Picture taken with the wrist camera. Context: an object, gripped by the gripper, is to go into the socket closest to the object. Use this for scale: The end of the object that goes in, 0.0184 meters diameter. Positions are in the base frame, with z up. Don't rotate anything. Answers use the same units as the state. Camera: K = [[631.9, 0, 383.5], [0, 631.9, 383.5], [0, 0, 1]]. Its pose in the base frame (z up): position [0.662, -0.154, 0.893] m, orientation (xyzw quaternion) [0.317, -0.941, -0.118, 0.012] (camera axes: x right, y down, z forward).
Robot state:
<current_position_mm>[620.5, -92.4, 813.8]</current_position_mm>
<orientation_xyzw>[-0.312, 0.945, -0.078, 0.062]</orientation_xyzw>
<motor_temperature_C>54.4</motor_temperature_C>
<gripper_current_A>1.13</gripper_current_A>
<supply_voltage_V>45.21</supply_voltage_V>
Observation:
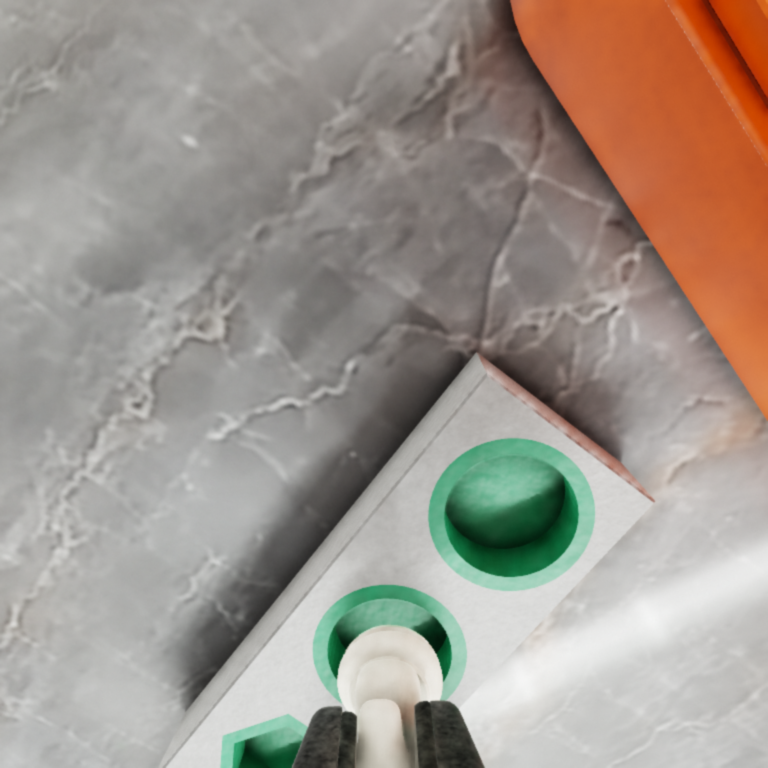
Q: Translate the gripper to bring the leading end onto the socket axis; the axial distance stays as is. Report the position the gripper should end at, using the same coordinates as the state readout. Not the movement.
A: [620.0, -90.9, 813.8]

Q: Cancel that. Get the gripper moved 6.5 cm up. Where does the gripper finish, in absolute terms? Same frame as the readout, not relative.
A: [620.5, -92.4, 878.8]
